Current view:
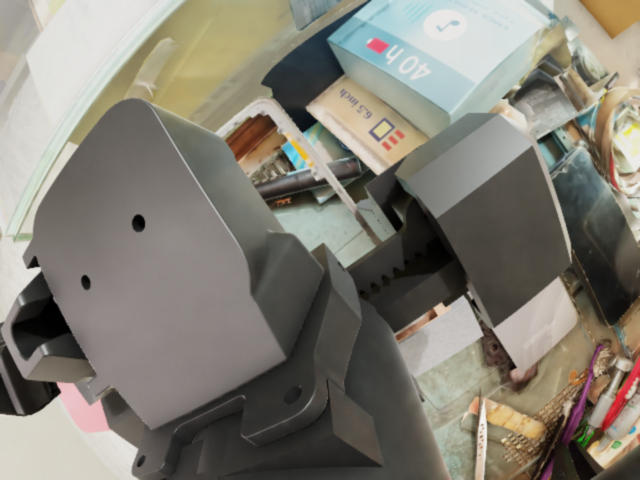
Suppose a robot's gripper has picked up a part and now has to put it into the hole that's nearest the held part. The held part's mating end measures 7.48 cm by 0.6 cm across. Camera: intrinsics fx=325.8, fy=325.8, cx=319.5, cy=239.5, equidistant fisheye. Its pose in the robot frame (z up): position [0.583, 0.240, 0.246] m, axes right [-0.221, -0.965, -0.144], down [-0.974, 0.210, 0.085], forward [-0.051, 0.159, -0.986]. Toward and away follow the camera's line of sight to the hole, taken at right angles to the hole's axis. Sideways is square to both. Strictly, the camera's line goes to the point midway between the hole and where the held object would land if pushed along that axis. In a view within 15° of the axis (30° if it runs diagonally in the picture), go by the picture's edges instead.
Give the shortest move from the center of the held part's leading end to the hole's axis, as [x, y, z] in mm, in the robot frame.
[0.2, -0.5, 0.1]
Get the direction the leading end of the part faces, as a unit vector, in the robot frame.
[-0.86, -0.37, -0.36]
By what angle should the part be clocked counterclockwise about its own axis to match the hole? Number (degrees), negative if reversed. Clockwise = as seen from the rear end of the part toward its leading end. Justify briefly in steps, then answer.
Across its leading end, its midline runs from (340, 364) to (425, 313)
Matched to the hole, that would run from (340, 365) to (425, 312)
So it's rolled about 1° clockwise
=> 1
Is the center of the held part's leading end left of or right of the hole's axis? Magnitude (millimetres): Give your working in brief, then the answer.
Leading end at (382, 340), hole at (384, 342)
Gap along the axis ≈ 2.4 mm
Pushed straight in, it lands at (383, 342)
Its miss has a component of 0.7 px left
Scale that way ≈ 1.49 px/mm
Offset = 0.7 / 1.49 = 0.5 mm
=> left, 0.5 mm
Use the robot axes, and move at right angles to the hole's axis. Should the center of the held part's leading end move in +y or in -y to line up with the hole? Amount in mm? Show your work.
Move right ≈ 0.5 mm, along [0.45, -0.87, -0.21]
Move away from the camera ≈ -0.2 mm, along [0.28, 0.37, -0.89]
y: 0.5 × -0.87 + -0.2 × 0.37 = -0.5 mm
=> -y, 0.5 mm
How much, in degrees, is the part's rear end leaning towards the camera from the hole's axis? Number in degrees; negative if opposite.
-4
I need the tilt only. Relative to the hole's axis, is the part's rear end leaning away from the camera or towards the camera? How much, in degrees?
away, 4°
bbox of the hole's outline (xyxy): [334, 306, 438, 375]
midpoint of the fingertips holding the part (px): (305, 253)
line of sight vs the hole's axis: 46°
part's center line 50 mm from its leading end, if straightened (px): (342, 293)
